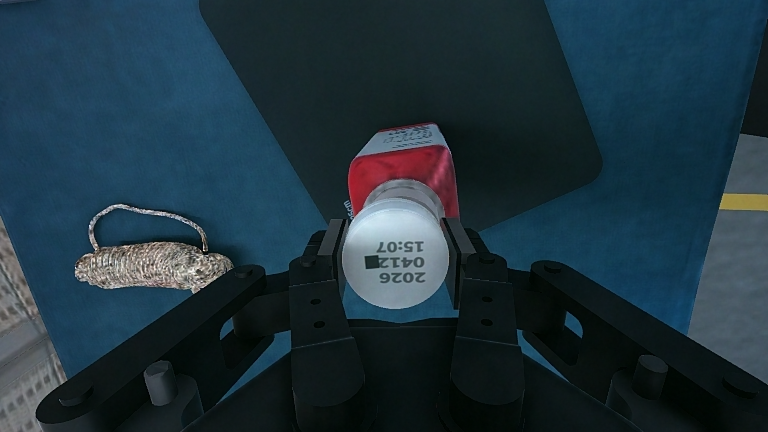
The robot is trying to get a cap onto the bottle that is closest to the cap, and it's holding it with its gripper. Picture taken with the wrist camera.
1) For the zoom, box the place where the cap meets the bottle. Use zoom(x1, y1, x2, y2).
zoom(330, 180, 480, 330)
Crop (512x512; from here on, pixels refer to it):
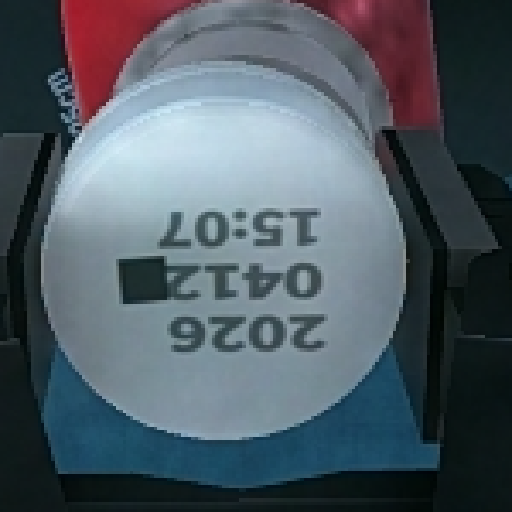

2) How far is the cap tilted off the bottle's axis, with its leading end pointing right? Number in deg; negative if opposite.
-4.5

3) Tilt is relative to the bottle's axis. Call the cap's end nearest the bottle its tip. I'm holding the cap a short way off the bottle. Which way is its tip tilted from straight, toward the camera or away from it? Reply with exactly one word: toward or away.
away

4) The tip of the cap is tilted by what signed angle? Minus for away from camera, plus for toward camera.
-5.2°
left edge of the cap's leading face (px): [52, 204]
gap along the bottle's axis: 0.0122 m
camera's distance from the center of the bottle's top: 16.4 cm
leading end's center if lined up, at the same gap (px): [238, 219]
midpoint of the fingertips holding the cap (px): [220, 219]
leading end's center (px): [220, 225]
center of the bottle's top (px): [243, 181]
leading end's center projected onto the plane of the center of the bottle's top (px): [226, 187]
